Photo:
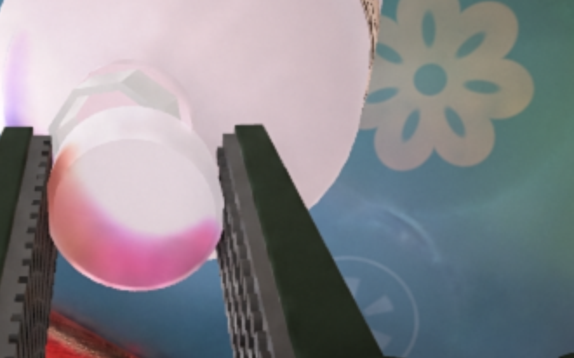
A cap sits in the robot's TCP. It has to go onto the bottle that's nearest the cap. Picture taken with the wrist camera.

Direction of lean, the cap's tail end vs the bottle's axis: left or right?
Right
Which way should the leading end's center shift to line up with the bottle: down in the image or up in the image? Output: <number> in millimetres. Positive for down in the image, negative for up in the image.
-4.3
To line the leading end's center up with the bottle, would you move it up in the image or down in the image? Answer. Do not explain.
Up
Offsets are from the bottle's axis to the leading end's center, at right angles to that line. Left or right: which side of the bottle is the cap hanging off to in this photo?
right
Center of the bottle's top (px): (109, 144)
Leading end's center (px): (135, 184)
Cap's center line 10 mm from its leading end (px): (135, 202)
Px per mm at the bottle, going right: 5.6
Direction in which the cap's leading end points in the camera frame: [-0.03, -0.30, 0.95]
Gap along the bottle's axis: 8.4 mm
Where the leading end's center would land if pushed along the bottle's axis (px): (146, 170)
